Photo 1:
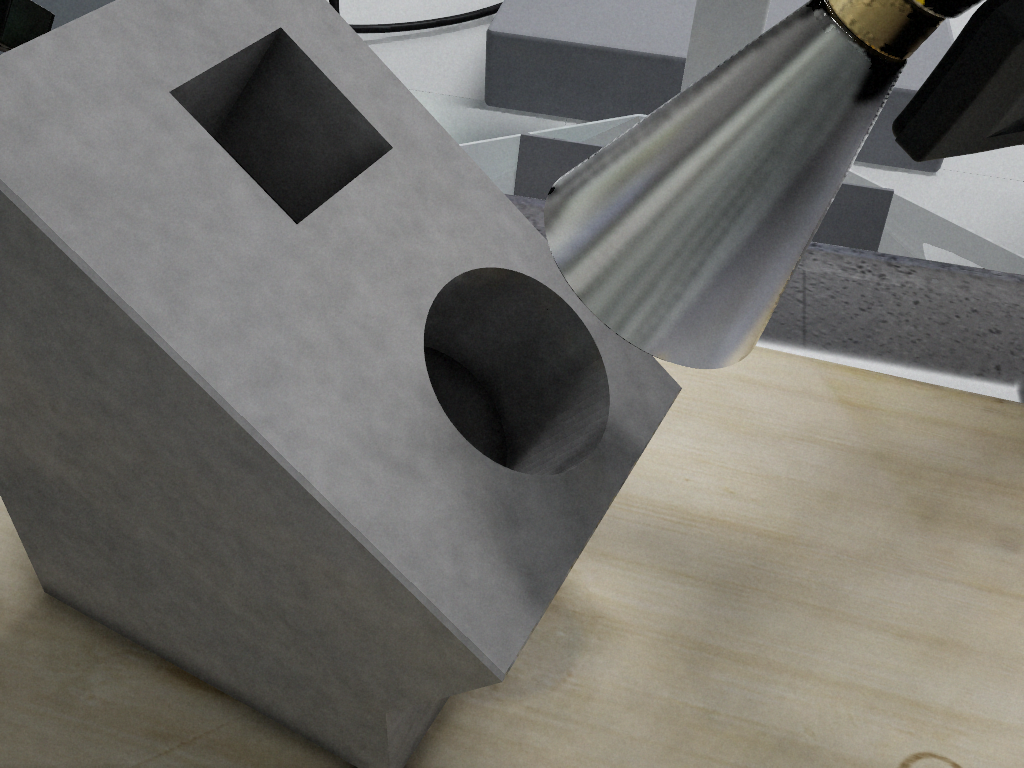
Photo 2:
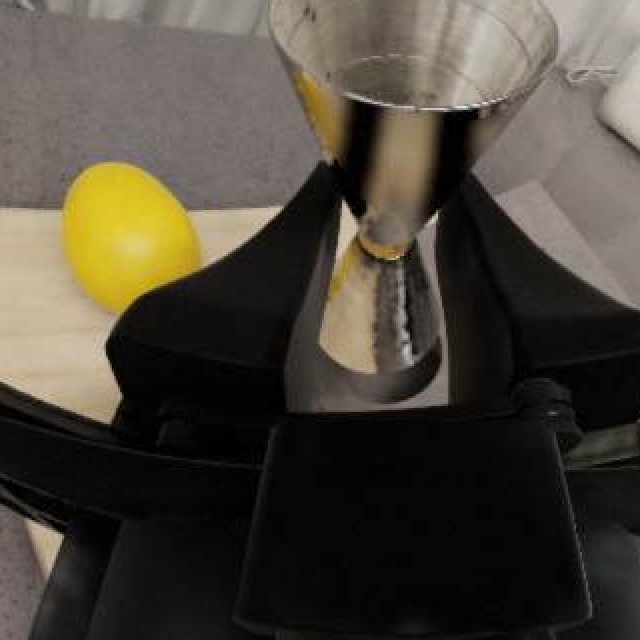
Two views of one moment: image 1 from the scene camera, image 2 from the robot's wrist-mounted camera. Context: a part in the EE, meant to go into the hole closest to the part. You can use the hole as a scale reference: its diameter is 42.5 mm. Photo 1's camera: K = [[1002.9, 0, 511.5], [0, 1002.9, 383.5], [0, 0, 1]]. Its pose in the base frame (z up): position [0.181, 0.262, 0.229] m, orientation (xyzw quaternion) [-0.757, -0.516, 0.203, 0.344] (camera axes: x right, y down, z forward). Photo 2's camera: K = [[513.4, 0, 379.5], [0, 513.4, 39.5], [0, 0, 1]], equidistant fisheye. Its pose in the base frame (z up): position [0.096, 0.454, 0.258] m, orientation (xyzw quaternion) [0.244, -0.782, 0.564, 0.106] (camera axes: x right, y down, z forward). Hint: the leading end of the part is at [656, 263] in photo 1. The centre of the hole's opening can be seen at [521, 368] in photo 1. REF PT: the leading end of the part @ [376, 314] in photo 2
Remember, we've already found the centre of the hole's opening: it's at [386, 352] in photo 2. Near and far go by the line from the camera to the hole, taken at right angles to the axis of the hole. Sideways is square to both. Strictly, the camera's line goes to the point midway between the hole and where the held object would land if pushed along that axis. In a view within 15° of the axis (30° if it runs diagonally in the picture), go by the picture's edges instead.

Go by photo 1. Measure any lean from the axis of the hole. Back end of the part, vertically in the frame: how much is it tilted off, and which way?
12°, up
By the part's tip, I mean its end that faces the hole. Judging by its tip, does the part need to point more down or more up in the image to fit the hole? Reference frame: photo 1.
up
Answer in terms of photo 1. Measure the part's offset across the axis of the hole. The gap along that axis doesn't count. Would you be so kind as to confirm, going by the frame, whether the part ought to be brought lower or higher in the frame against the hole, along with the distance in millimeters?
Lower, 1.9 mm
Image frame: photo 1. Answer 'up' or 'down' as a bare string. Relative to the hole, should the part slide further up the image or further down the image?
down
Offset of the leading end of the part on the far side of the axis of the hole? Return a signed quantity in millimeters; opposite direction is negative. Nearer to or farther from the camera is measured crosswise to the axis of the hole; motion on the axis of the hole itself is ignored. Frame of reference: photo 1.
1.1
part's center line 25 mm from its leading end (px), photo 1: [753, 153]
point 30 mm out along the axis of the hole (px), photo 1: [623, 299]
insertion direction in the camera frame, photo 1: [-0.56, 0.37, 0.74]
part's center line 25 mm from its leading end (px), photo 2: [380, 279]
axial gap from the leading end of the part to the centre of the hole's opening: 39.1 mm
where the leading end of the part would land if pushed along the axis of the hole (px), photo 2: [391, 354]
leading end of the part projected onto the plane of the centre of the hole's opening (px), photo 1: [519, 357]
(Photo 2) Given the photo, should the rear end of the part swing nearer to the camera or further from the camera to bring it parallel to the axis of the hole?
further
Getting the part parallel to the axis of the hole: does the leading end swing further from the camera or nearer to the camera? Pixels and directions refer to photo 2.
nearer
